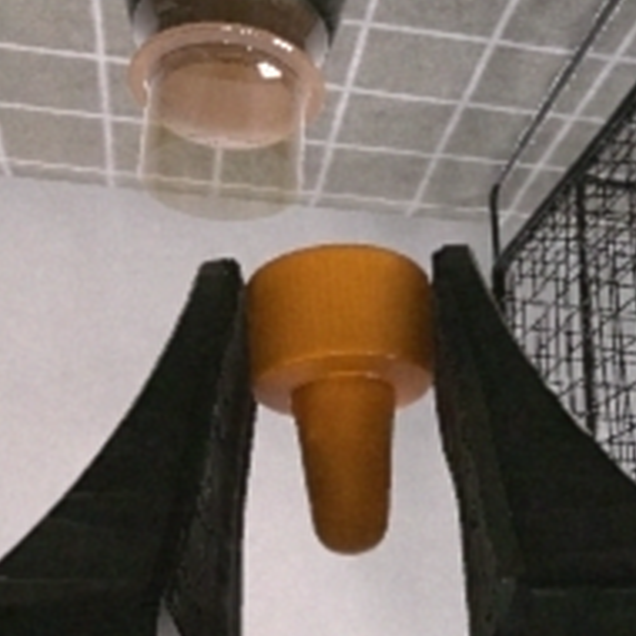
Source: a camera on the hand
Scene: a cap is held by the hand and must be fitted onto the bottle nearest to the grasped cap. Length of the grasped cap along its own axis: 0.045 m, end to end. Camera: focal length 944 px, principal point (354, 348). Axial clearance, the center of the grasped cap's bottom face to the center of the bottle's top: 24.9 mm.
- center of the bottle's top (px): (226, 105)
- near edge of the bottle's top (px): (223, 53)
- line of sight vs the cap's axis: 62.3°
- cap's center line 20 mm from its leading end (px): (343, 400)

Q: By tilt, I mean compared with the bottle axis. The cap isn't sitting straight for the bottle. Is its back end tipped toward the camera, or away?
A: Toward

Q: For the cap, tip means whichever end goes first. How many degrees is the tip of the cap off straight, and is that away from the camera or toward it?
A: 4.0°, away from the camera
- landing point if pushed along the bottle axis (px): (340, 161)
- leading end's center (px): (336, 290)

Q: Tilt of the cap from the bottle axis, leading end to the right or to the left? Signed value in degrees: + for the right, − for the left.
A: -4.0

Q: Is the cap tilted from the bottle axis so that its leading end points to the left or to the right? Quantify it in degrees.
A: 4.0° left

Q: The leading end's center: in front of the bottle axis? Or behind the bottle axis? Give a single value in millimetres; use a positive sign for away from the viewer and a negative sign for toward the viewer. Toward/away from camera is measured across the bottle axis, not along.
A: 15

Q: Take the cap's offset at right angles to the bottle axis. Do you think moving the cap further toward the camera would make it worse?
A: No
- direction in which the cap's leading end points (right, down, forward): [-0.06, -0.91, 0.41]
